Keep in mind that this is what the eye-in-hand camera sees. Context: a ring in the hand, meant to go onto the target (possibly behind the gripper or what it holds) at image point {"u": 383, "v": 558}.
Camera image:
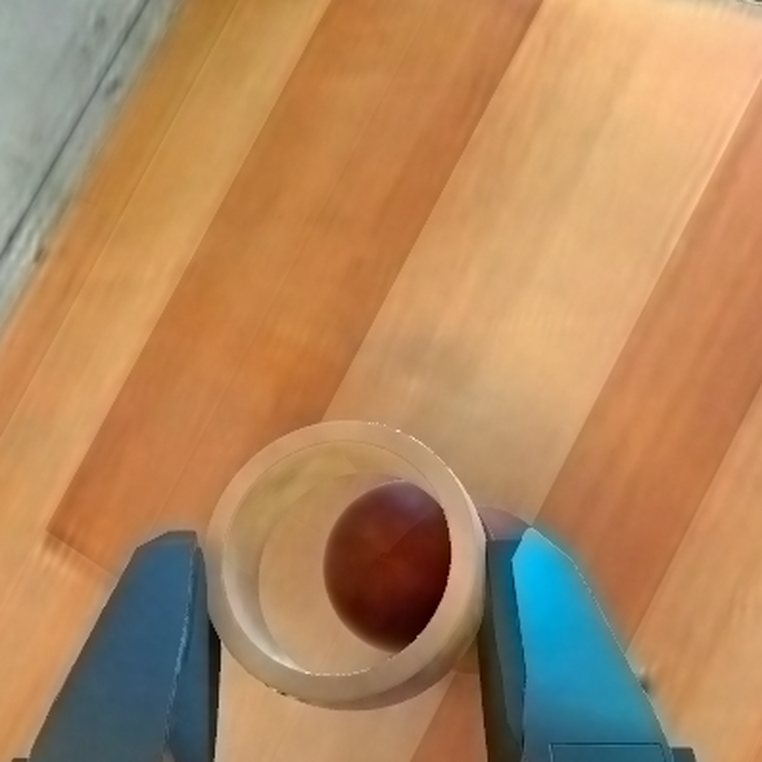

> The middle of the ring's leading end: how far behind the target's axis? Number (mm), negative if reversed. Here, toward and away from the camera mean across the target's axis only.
1.8
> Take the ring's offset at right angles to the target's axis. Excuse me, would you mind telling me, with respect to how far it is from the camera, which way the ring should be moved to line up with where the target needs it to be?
Nearer the camera
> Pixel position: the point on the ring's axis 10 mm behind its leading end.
(343, 561)
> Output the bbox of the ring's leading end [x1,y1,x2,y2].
[237, 451, 490, 710]
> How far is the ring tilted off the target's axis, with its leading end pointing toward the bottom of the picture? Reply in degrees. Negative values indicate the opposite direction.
8
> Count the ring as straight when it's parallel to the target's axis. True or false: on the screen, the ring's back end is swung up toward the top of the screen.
True
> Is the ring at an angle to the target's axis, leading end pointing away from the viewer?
Yes
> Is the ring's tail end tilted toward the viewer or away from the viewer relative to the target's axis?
Toward
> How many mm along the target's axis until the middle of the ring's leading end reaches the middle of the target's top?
3.8 mm
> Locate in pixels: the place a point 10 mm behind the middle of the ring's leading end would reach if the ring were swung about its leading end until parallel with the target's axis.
(338, 569)
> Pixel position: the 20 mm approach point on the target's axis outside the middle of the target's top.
(341, 544)
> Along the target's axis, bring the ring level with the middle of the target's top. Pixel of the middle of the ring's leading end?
(367, 577)
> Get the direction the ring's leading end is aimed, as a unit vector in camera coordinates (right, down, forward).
[0.28, 0.35, 0.90]
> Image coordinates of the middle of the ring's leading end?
(359, 575)
